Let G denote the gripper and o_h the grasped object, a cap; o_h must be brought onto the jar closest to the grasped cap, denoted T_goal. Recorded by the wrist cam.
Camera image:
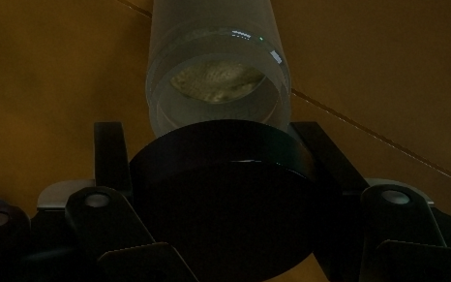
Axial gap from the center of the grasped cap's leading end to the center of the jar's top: 36.7 mm
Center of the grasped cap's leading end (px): [215, 189]
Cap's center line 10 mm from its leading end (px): [222, 224]
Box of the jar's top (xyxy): [150, 53, 291, 168]
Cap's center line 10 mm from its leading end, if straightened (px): [217, 219]
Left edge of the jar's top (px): [148, 118]
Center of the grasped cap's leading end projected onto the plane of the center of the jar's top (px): [210, 101]
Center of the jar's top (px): [218, 113]
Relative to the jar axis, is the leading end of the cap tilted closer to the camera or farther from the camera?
Closer
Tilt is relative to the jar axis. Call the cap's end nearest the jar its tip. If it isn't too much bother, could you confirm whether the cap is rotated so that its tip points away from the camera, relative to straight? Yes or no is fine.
No
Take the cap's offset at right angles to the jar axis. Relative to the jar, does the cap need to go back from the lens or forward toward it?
Back from the lens, 4.3 mm.
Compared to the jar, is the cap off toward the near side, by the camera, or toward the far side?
Toward the near side, 4.3 mm.
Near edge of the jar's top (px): [214, 52]
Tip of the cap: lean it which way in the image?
Right
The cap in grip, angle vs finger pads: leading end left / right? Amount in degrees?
Left, 0.2°
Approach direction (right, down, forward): [0.13, -0.50, 0.85]
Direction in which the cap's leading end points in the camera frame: [0.00, -0.63, 0.77]
